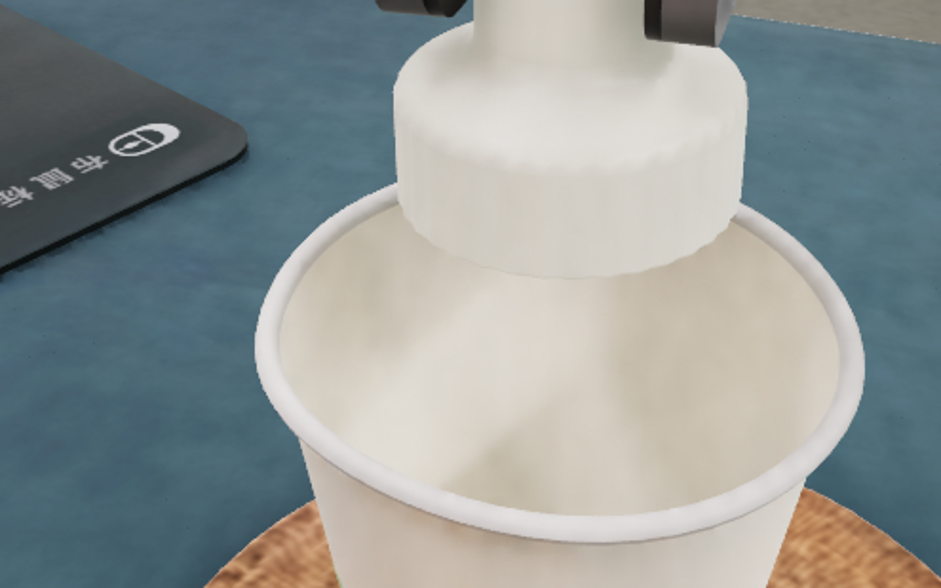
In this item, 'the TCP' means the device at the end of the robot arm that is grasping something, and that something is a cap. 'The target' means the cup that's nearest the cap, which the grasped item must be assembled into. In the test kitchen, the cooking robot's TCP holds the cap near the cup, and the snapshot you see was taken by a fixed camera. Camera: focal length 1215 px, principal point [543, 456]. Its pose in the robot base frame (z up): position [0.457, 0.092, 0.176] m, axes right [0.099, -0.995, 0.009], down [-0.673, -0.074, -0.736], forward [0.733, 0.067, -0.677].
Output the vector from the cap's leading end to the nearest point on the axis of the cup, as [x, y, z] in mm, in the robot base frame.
[-3.2, -0.1, 0.0]
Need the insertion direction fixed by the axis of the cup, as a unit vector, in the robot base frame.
[0.00, 0.00, -1.00]
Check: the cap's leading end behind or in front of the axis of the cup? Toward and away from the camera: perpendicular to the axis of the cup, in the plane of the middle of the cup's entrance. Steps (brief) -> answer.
Bottom at [568, 187], cup at [564, 307]
Gap along the axis ≈ 14.4 mm
Pushed straight in, it lands at [566, 292]
Its miss has a component of 15.3 px away from the viewer
Scale that way ≈ 4.82 px/mm
Offset = 15.3 / 4.82 = 3.2 mm
=> behind
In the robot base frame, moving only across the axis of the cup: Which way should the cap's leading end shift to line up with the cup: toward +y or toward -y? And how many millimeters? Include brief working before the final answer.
Move to the right ≈ -0.1 mm, along [0.07, -1.00, 0.00]
Move away from the viewer ≈ -3.2 mm, along [1.00, 0.07, 0.00]
y: -0.1 × -1.0 + -3.2 × 0.07 = -0.1 mm
=> -y, 0.1 mm
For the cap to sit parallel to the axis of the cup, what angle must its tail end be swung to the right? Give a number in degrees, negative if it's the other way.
+1
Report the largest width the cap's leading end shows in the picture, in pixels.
341 px
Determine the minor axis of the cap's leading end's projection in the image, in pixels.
171 px
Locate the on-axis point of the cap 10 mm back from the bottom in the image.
[569, 104]
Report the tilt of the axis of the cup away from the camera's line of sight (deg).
54°
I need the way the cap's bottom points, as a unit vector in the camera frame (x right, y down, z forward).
[0.00, 0.75, 0.66]
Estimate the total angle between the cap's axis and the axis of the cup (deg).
1°
